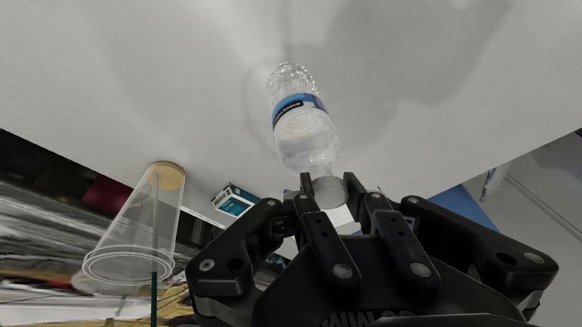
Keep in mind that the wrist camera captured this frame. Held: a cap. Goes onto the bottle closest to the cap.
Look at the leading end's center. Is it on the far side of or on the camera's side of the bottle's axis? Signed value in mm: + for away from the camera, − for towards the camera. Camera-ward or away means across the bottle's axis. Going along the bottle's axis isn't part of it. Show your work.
Leading end at x=326, y=186, bottle at x=319, y=182
Gap along the axis ≈ 7.5 mm
Pushed straight on, it lands at x=324, y=179
Its miss has a component of 1.5 px towards the camera
Scale that way ≈ 0.81 px/mm
Offset = 1.5 / 0.81 = 1.9 mm
=> -1.9

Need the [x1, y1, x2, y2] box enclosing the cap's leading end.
[307, 174, 346, 197]

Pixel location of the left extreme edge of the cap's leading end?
x=307, y=190

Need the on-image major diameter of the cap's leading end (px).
39

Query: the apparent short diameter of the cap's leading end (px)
22

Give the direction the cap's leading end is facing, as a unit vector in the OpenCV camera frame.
[-0.02, -0.76, 0.65]

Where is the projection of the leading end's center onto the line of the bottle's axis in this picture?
x=322, y=189

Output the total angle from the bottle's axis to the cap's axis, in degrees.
9
